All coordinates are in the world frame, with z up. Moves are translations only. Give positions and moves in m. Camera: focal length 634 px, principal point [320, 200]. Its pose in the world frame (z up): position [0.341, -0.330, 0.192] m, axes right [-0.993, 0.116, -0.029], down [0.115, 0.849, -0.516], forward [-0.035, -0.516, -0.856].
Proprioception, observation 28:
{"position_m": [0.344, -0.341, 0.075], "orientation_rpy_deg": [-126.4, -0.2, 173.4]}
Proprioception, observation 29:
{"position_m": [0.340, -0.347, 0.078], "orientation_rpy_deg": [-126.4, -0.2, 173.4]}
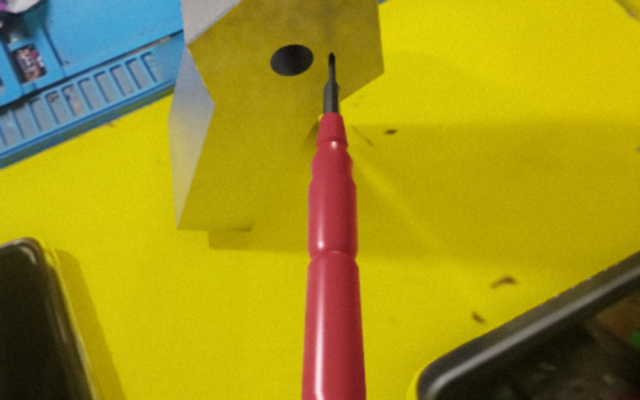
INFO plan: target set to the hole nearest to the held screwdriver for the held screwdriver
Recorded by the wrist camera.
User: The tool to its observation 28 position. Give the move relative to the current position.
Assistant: [0.004, 0.006, -0.003]
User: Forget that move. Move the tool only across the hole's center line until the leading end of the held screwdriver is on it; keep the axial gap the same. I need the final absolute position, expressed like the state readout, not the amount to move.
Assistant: [0.349, -0.346, 0.075]
